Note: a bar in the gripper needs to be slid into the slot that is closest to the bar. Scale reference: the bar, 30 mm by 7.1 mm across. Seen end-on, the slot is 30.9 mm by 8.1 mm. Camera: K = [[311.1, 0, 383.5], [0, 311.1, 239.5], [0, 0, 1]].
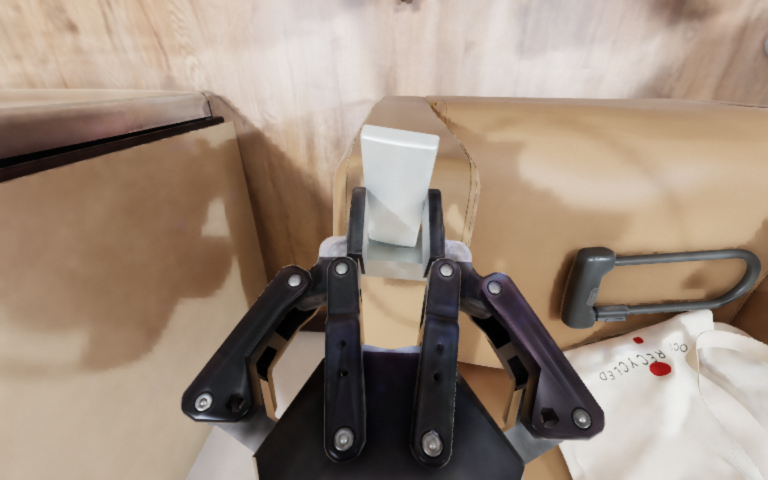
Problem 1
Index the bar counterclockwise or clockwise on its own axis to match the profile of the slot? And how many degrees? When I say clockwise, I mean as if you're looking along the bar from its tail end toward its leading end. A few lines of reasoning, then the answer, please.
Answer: Across its leading end, its midline runs from (369, 235) to (415, 243)
Matched to the slot, that would run from (368, 237) to (415, 241)
So it's rolled about 6° clockwise
=> Counterclockwise, 6 degrees

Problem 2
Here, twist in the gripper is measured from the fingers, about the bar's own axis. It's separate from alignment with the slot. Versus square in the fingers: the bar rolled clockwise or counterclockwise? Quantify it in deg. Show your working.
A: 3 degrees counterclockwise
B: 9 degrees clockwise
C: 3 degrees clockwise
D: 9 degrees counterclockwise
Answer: Across its leading end, its midline runs from (369, 235) to (415, 243)
Square in the fingers, that would run from (368, 238) to (415, 240)
So it's rolled about 9° clockwise
=> B

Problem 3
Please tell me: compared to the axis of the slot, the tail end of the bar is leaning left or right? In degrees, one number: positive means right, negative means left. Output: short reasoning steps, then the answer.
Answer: Leading end at (392, 239)
50 mm back along its center line: (395, 195)
If it were straight, that would be at (395, 182)
The difference has a component of 0.8 px right
At about 2.02 px/mm, that's 0.8 / 2.02 = 0.4 mm
Its tail end leans asin(0.4 / 50) = 0° that way
=> 0

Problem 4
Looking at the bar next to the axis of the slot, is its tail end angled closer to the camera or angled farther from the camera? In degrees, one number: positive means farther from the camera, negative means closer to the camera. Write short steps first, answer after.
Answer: If it were straight, the bar would be seen about 35° from end-on
It's seen about 26° from end-on
Its tail end leans 35 - 26 = 9° closer to the camera, so its leading end points farther from the camera
=> -9
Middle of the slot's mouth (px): (391, 242)
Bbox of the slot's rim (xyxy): [367, 235, 415, 247]
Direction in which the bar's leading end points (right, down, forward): [-0.01, 0.43, 0.90]
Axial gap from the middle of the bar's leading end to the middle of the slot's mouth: 3.6 mm
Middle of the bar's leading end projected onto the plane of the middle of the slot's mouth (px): (392, 242)
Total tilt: 9 degrees
